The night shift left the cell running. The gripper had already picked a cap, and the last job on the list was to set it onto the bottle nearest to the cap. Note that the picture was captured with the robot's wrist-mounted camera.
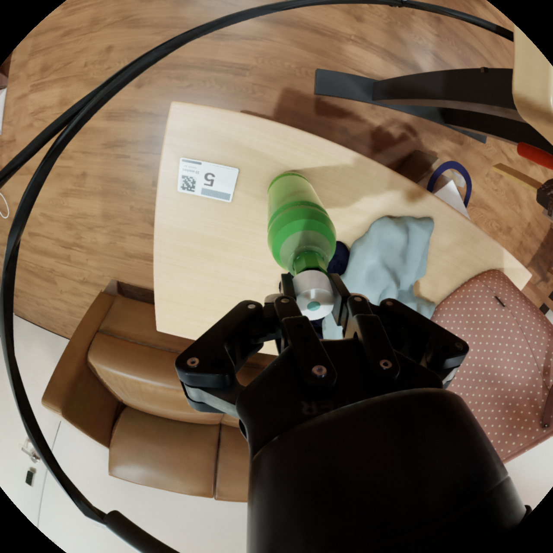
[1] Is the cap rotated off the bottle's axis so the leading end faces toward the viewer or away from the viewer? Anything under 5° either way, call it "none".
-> none
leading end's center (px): x=309, y=285
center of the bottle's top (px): x=311, y=278
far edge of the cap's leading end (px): x=312, y=300
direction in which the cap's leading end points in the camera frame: [-0.04, -0.62, 0.78]
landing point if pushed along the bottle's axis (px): x=308, y=281
